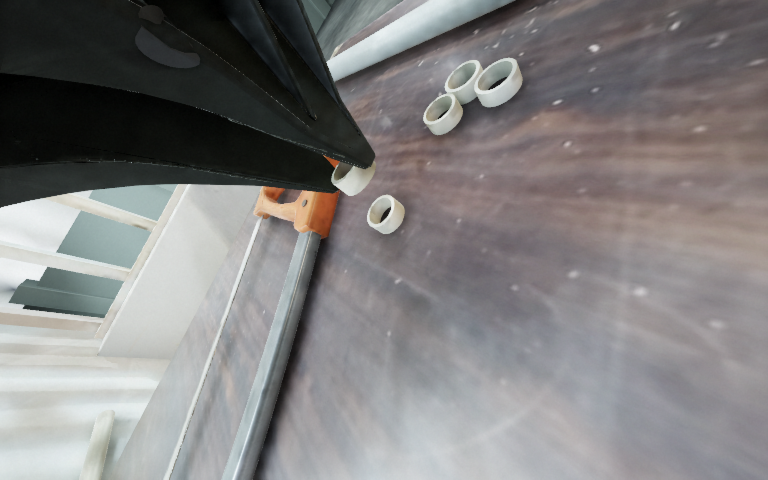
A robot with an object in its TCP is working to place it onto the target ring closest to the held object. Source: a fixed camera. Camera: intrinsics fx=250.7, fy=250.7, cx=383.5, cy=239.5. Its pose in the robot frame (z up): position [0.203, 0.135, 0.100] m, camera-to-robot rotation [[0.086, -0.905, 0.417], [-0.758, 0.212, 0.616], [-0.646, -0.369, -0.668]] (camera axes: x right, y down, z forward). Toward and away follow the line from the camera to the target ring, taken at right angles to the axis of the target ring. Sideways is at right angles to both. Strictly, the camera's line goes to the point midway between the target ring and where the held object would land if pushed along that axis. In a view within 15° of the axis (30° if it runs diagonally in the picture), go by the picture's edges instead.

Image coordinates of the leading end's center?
[360, 178]
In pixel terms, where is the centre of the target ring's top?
[380, 210]
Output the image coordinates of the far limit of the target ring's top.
[371, 204]
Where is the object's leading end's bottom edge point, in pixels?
[348, 195]
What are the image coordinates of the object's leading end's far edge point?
[353, 174]
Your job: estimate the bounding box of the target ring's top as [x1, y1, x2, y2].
[366, 194, 394, 227]
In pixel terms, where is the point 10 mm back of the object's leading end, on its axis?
[345, 165]
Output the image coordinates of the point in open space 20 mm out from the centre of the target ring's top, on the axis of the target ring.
[355, 193]
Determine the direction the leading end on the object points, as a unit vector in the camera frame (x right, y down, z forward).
[0.67, 0.46, 0.59]
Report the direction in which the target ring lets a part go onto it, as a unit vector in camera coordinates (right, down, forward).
[0.65, 0.37, 0.67]
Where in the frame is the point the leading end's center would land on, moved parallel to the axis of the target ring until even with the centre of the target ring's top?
[392, 202]
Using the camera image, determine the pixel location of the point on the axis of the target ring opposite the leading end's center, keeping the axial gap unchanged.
[348, 188]
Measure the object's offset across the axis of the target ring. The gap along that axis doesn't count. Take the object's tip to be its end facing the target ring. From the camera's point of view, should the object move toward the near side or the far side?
Toward the far side.
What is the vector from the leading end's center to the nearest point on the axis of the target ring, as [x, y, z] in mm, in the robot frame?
[-2.7, 8.9, 0.0]
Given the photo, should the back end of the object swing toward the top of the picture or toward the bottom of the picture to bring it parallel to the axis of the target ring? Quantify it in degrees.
Down, 3°
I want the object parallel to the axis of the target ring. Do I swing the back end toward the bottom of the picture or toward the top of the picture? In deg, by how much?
Down, 3°
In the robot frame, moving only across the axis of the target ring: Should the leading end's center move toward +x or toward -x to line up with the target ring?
-x
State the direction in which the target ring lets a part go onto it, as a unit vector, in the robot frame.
[0.00, 0.00, -1.00]
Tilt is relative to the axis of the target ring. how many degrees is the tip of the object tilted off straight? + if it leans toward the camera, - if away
+6°
